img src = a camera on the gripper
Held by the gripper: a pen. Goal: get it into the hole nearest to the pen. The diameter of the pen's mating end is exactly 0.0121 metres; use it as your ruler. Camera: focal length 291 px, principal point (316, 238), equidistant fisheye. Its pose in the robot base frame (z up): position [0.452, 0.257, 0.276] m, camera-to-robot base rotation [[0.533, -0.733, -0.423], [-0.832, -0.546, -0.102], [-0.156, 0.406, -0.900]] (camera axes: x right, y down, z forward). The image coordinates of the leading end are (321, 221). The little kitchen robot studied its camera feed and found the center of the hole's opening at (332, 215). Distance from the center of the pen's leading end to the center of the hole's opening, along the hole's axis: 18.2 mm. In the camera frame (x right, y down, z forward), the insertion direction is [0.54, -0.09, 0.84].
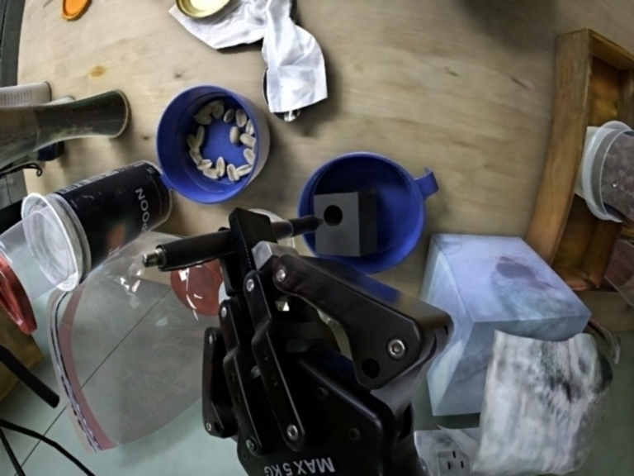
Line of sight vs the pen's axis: 29°
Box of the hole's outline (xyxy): [323, 205, 342, 226]
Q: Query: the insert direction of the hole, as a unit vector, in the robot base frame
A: [0.00, -0.48, -0.87]
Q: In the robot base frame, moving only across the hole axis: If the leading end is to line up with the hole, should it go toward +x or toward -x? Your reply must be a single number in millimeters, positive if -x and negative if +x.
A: -2.1
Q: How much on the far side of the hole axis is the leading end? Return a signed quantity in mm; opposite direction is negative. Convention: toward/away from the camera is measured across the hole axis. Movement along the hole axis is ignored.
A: -0.8
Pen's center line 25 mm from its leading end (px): (304, 225)
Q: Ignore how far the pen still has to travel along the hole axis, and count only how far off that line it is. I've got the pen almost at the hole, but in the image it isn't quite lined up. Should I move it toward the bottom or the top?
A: top
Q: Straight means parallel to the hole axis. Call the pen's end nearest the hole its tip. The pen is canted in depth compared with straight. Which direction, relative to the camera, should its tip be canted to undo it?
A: Toward the camera
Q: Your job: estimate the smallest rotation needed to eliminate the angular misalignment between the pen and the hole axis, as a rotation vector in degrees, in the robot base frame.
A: [-5, 0, 0]
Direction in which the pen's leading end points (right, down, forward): [0.49, -0.15, 0.86]
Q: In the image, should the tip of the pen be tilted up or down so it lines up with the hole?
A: down
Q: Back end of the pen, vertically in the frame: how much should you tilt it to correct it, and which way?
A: 3°, up
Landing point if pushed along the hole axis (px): (334, 220)
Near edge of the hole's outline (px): (342, 215)
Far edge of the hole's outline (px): (323, 216)
